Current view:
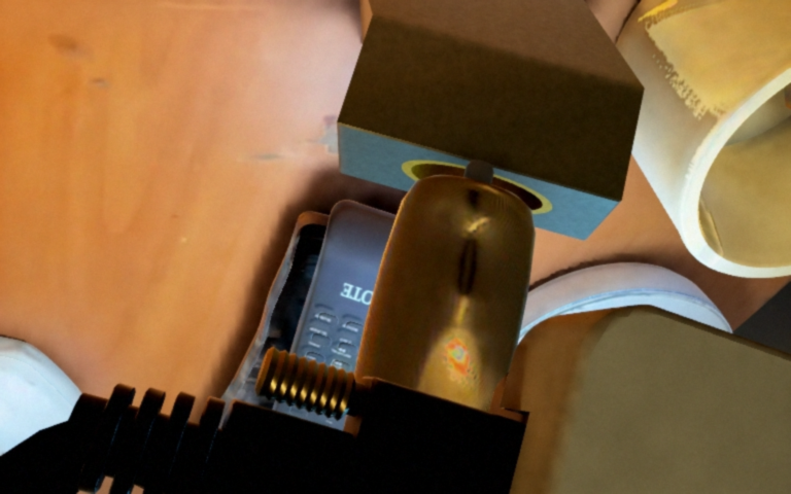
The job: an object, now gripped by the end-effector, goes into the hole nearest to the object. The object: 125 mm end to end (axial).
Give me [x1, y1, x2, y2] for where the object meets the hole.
[280, 0, 740, 460]
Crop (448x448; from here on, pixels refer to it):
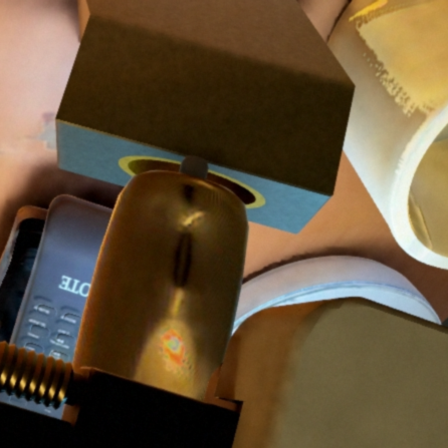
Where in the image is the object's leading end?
(195, 161)
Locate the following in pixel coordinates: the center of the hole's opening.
(191, 182)
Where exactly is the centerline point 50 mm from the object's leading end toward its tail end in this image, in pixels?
(153, 340)
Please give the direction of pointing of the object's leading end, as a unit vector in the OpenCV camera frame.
[0.24, -0.92, 0.31]
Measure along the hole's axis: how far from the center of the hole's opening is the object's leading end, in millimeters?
1.8 mm
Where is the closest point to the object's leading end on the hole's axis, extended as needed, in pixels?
(190, 188)
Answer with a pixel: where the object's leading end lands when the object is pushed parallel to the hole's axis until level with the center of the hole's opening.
(197, 155)
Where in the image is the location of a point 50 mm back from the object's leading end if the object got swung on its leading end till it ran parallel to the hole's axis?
(148, 339)
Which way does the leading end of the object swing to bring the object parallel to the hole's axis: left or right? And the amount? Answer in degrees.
right, 2°
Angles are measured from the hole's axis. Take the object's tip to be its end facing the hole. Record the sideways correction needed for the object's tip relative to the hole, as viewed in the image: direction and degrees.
Right, 2°
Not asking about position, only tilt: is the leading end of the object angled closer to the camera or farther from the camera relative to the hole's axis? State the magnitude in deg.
farther, 1°
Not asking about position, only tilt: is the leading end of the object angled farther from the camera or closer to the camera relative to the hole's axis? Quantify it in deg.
farther, 1°
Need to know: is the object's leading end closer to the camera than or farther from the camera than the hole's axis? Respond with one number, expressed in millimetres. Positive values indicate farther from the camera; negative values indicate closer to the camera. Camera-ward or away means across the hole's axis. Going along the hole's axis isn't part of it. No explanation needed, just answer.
-18.9
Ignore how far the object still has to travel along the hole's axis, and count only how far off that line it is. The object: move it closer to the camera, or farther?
Farther
